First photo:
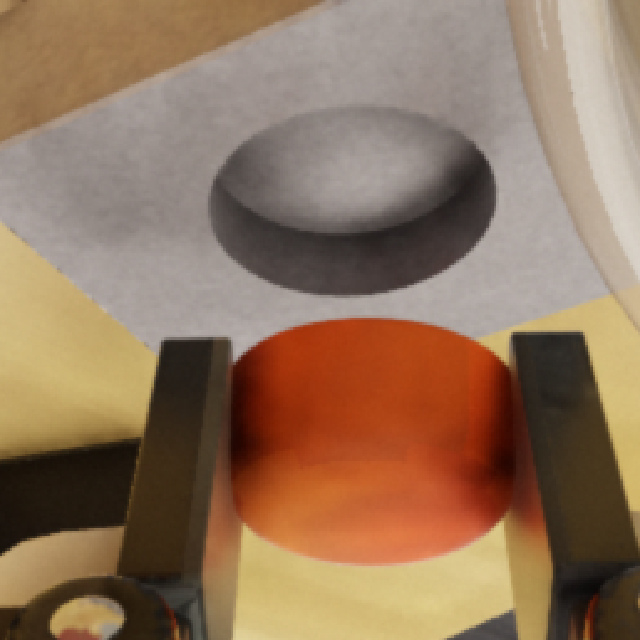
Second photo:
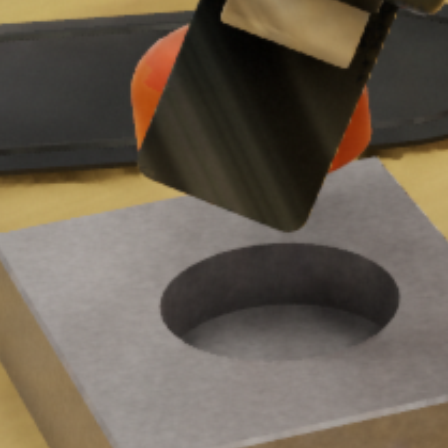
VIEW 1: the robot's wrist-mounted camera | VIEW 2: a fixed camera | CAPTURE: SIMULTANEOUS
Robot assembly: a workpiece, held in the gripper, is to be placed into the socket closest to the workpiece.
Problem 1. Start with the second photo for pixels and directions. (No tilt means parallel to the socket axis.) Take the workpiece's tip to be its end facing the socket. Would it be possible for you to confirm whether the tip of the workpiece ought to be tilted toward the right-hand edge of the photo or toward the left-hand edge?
It ought to be tilted toward the left-hand edge.
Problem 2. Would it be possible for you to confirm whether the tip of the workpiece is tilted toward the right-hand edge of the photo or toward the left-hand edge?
It is tilted toward the right-hand edge.
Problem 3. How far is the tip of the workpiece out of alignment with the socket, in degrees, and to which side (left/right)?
3 degrees, right
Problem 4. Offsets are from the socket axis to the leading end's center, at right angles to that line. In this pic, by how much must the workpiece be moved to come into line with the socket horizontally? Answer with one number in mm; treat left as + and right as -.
-2.0 mm
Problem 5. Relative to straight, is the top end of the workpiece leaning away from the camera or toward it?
It leans 6 degrees away from the camera.
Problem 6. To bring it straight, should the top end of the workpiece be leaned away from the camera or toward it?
Lean it 6 degrees toward the camera.
